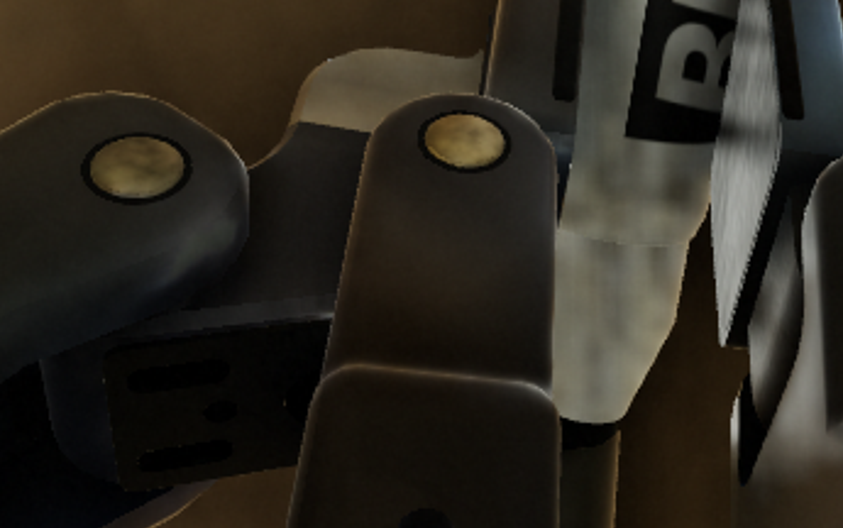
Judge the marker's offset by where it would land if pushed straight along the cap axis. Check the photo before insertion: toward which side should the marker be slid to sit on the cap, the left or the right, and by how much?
The left, 3.7 mm
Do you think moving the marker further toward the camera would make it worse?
Yes
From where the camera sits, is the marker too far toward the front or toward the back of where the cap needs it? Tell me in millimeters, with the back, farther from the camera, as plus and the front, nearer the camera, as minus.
-2.8 mm
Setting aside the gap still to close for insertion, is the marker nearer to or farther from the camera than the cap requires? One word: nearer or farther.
nearer
